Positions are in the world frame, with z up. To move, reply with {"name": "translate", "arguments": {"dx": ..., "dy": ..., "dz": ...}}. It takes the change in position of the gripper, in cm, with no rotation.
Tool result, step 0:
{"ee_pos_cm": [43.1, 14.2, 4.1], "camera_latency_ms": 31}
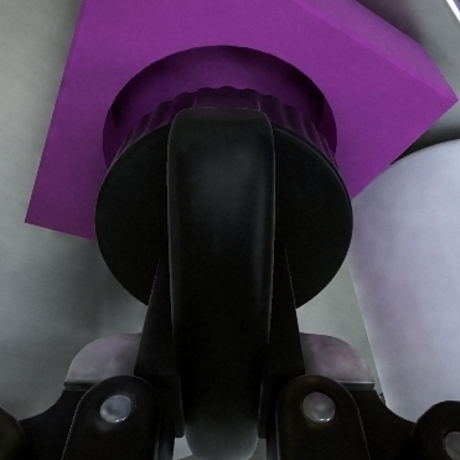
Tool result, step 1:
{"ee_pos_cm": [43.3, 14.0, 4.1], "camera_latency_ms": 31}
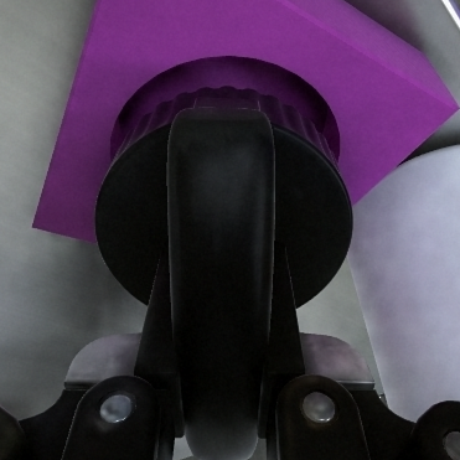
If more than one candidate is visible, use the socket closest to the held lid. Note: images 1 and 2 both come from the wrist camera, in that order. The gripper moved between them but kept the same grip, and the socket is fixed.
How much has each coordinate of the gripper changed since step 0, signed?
[0.2, -0.2, 0.0]
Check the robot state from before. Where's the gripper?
[43.3, 14.0, 4.1]
